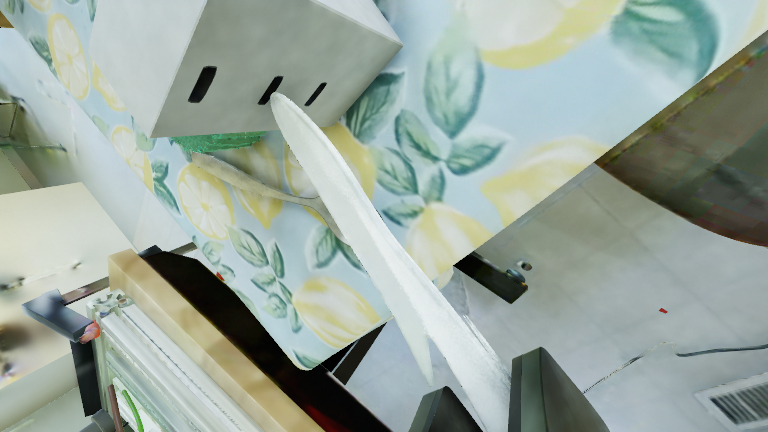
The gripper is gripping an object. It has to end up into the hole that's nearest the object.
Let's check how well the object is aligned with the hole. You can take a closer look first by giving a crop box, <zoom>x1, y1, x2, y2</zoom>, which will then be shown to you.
<zoom>200, 30, 360, 190</zoom>
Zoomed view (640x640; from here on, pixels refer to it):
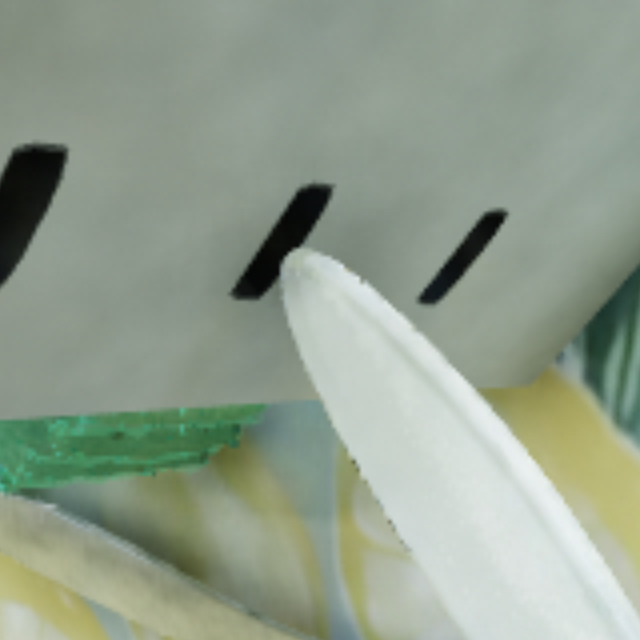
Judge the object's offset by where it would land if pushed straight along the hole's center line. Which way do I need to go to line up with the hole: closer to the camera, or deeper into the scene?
Deeper into the scene.
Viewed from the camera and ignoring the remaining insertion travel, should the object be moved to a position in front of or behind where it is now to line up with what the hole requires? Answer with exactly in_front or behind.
behind
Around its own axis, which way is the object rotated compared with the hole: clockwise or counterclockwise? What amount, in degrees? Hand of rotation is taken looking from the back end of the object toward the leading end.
Clockwise, 7 degrees
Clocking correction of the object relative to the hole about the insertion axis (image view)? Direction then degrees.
CCW 7 deg
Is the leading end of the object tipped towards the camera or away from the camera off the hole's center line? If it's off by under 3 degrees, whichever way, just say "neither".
Away
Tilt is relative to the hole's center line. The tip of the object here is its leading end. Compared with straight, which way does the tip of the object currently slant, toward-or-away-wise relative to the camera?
Away from the camera
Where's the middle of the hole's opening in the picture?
x=282, y=244
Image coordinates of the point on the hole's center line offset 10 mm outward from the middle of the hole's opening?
x=339, y=324
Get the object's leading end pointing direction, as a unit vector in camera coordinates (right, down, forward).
[-0.56, -0.75, 0.35]
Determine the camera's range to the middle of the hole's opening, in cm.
13.7 cm
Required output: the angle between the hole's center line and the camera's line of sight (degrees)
60 degrees
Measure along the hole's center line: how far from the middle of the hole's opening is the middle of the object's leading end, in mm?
4.4 mm
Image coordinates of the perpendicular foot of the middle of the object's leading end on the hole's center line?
x=307, y=279
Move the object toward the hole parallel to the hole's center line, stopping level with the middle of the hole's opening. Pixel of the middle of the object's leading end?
x=263, y=221
